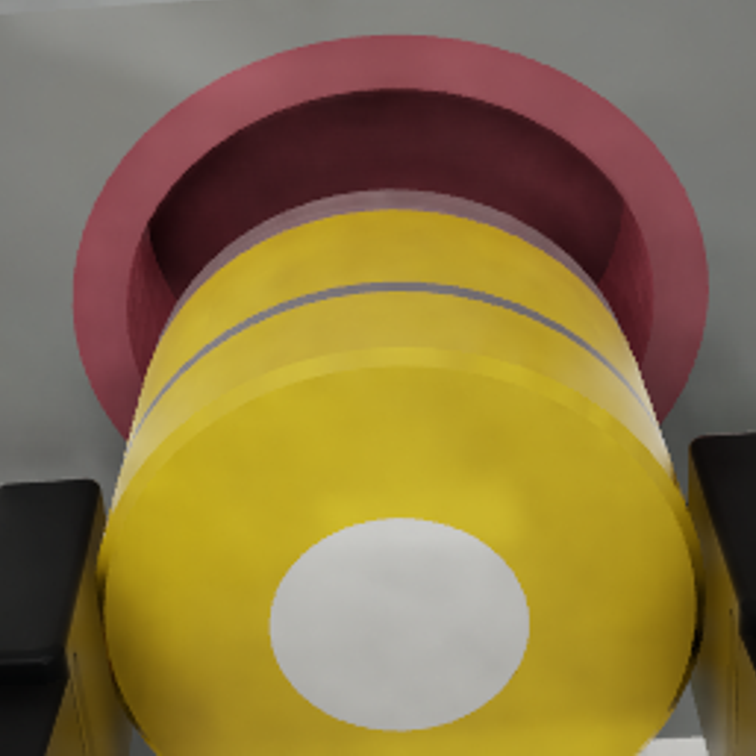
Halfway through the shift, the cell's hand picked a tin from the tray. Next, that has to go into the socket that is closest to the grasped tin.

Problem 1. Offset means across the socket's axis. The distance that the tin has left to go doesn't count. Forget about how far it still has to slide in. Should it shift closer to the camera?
Yes

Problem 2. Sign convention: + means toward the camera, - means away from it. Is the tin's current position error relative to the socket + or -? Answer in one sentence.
The error is -.

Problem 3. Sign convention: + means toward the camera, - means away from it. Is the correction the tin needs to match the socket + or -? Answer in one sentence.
The correction is +.

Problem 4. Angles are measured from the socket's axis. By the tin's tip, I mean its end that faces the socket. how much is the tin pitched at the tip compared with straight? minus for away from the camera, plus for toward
-11°

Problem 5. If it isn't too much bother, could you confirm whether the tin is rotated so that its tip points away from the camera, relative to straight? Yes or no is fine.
Yes
